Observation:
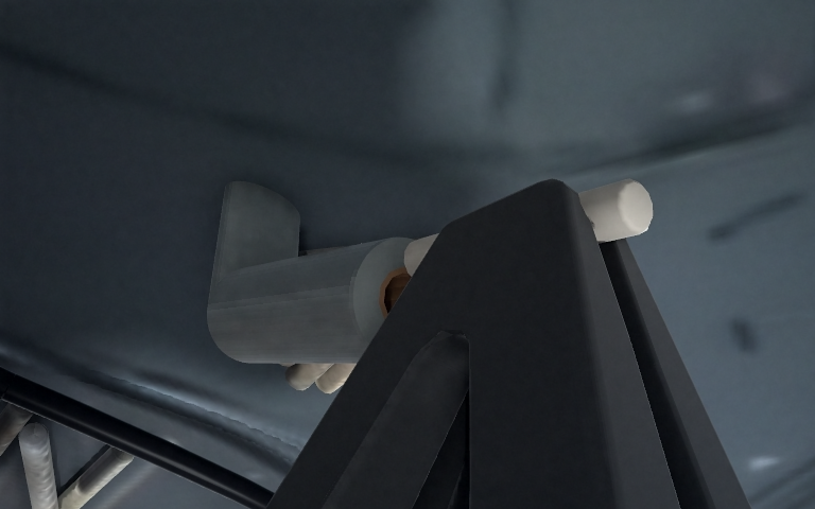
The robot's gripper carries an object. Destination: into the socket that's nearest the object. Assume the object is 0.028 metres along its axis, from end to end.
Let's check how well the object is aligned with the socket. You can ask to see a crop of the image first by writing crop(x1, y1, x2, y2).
crop(360, 120, 710, 470)
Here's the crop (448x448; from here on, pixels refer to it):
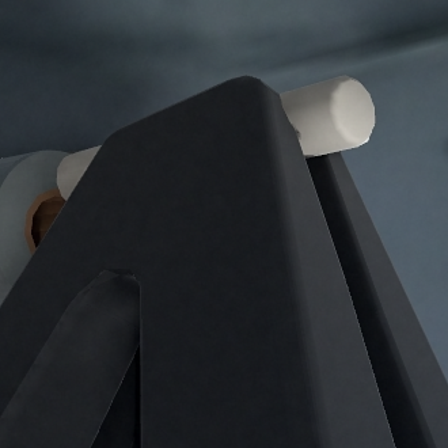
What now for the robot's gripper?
Swing the object's rear end 4° toward the bottom of the picture and 3° toward the viewer, pivoting on its leading end. Shift the object 4 mm toward the bottom of the picture. Then guide it straight in.
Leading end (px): [74, 181]
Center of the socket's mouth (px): [58, 230]
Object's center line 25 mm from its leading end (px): [318, 119]
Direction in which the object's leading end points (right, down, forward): [-0.62, 0.17, 0.77]
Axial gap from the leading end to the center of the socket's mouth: 3 mm
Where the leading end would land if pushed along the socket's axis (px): [54, 184]
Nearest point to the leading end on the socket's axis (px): [79, 228]
